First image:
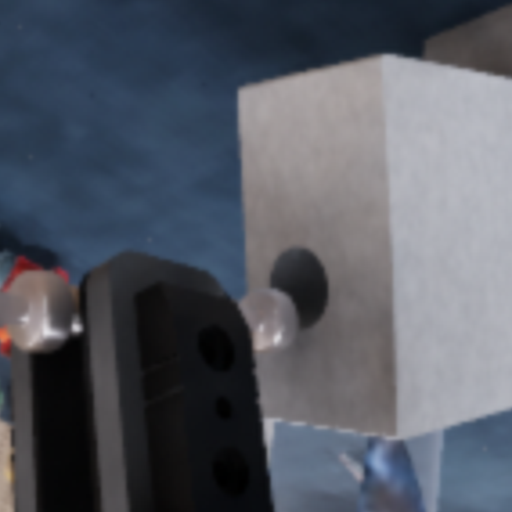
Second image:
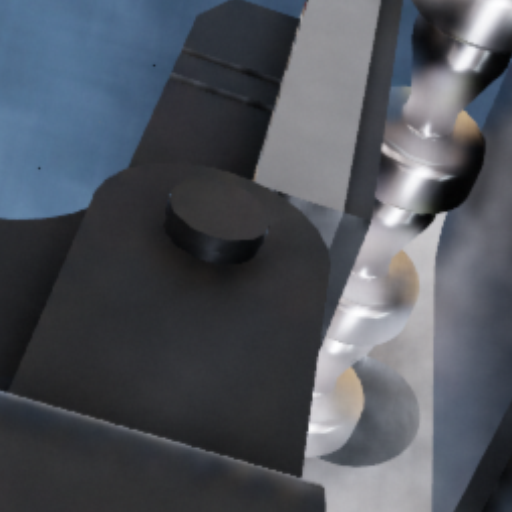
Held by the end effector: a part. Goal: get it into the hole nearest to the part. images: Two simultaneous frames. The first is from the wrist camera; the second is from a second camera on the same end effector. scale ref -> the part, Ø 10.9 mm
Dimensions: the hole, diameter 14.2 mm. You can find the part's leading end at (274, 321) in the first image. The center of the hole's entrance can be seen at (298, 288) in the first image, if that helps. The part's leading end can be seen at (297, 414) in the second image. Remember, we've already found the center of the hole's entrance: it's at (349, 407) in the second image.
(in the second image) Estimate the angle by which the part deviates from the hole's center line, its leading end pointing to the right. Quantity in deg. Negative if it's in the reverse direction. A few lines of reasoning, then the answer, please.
Leading end at (297, 414)
30 mm back along its center line: (399, 184)
If it were straight, that would be at (343, 187)
The difference has a component of 53.8 px to the right
At about 12.4 px/mm, that's 53.8 / 12.4 = 4.3 mm
Its rear end leans asin(4.3 / 30) = 8° that way, so its leading end points to the left
=> -8
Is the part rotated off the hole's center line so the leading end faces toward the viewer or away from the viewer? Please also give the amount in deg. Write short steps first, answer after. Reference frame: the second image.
If it were straight, the part would be seen about 38° from end-on
It's seen about 43° from end-on
Its rear end leans 43 - 38 = 5° away from the viewer, so its leading end points toward the viewer
=> 5 deg toward
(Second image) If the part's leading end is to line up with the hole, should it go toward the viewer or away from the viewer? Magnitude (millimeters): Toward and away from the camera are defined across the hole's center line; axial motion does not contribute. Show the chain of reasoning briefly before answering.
The second image: leading end at (297, 414), hole at (349, 407)
The first image: leading end at (274, 321), hole at (298, 288)
Let g be the gap along the axis, d the offset away from the second image's camera, and s the offset to the right in the second image
s ≈ -4.9 mm
In the second image it looks -1.8 mm out along the axis: 0.62 g + 0.78 d + 0.02 s = -1.8
In the first image it looks 5.4 mm across the axis (down is positive): -0.97 d - 0.24 s = 5.4
Solving: g = 2.7 mm, d = -4.4 mm
=> 4.4 mm away
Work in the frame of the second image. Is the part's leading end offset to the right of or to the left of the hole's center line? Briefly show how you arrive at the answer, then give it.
Leading end at (297, 414), hole at (349, 407)
Gap along the axis ≈ 2.6 mm
Pushed straight in, it lands at (293, 430)
Its miss has a component of 49.4 px to the left
Scale that way ≈ 10.16 px/mm
Offset = 49.4 / 10.16 = 4.9 mm
=> left
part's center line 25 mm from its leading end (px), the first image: (169, 316)
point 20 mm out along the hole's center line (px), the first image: (207, 296)
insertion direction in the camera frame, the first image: [0.79, -0.07, 0.61]
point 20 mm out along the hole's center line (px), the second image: (383, 270)
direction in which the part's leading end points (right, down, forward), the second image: [-0.29, 0.69, 0.66]
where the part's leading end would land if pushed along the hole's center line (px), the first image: (285, 320)
